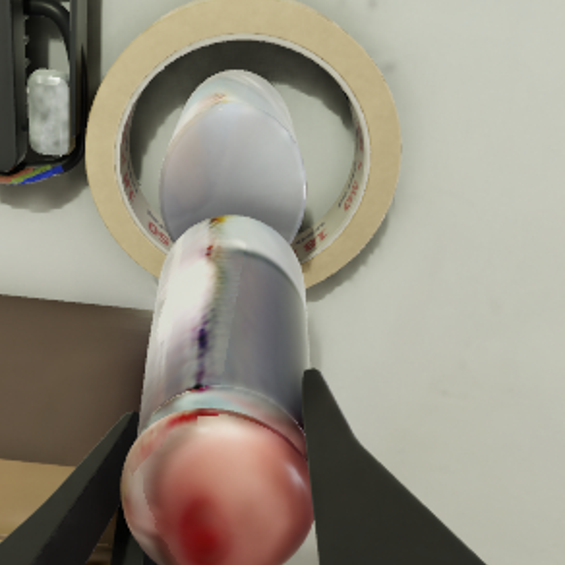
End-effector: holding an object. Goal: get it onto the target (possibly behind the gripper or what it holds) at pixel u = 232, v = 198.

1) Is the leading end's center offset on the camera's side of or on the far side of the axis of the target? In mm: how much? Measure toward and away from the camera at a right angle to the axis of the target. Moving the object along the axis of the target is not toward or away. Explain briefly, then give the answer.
Leading end at (231, 295), target at (232, 198)
Gap along the axis ≈ 5.7 mm
Pushed straight on, it lands at (231, 284)
Its miss has a component of 85.9 px away from the camera
Scale that way ≈ 3.29 px/mm
Offset = 85.9 / 3.29 = 26.1 mm
Answer: 26.1 mm to the far side

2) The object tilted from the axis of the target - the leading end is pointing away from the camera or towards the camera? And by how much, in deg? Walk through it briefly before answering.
Leading end at (231, 295)
50 mm back along its center line: (225, 435)
If it were straight, that would be at (227, 423)
The difference has a component of 12.1 px away from the camera
At about 3.68 px/mm, that's 12.1 / 3.68 = 3.3 mm
Its rear end leans asin(3.3 / 50) = 4° that way, so its leading end points towards the camera
Answer: 4° towards

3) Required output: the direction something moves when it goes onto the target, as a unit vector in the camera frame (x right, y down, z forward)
[0.06, -0.48, 0.88]

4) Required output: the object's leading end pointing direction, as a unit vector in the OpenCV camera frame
[0.06, -0.54, 0.84]
